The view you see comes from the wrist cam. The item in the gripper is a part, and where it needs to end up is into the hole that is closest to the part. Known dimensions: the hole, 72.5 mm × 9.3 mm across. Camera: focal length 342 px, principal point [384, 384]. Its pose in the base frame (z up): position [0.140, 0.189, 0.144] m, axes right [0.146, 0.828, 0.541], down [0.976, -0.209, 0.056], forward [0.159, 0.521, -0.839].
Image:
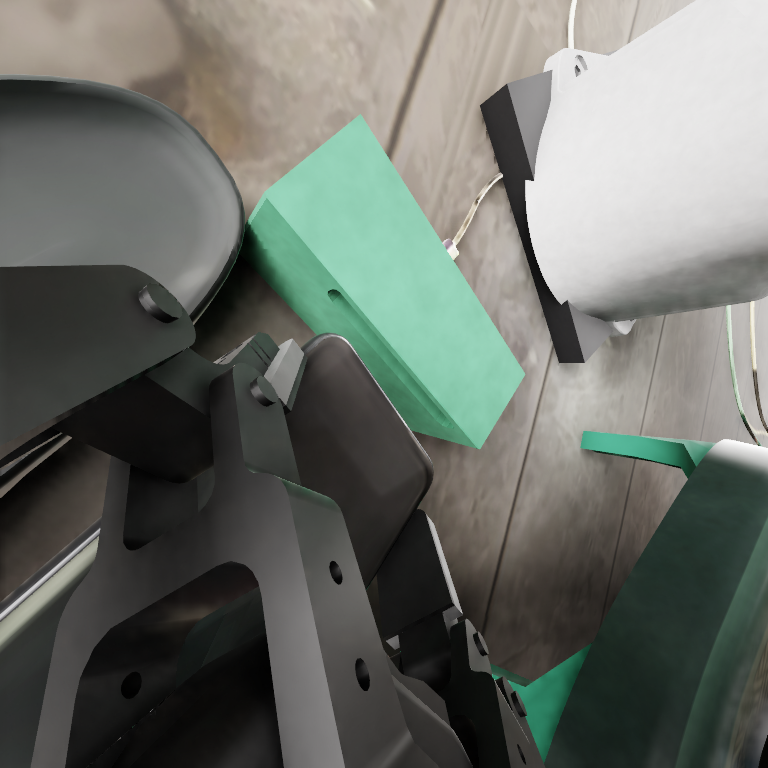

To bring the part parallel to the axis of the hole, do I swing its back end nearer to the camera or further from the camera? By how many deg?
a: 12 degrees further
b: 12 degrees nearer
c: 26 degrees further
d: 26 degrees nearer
a

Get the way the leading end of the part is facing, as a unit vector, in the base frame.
[-0.46, 0.87, -0.17]

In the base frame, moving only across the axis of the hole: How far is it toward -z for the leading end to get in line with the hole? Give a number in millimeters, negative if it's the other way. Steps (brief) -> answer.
Move to the right ≈ -5.7 mm, along [0.71, 0.52, 0.48]
Move further from the camera ≈ -3.1 mm, along [0.39, 0.29, -0.88]
z: -5.7 × 0.48 + -3.1 × -0.88 = 0.0 mm
So: 0.0

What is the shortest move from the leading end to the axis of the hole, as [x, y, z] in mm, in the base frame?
[-5.3, -3.9, -0.1]

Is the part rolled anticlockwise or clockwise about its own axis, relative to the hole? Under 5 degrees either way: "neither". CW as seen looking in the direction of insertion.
neither

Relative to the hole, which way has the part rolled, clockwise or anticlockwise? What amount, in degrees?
0 degrees

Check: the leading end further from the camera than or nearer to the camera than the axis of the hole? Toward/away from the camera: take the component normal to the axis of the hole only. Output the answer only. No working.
further

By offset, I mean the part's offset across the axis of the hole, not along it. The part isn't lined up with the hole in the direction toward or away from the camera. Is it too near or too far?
Too far

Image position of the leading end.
[388, 404]

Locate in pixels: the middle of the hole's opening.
[396, 367]

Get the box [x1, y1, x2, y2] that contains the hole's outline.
[328, 291, 452, 428]

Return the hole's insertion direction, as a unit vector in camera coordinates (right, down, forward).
[0.58, -0.75, 0.33]

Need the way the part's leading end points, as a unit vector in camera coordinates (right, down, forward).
[0.56, -0.64, 0.52]

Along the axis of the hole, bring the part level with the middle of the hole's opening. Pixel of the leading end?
[407, 379]
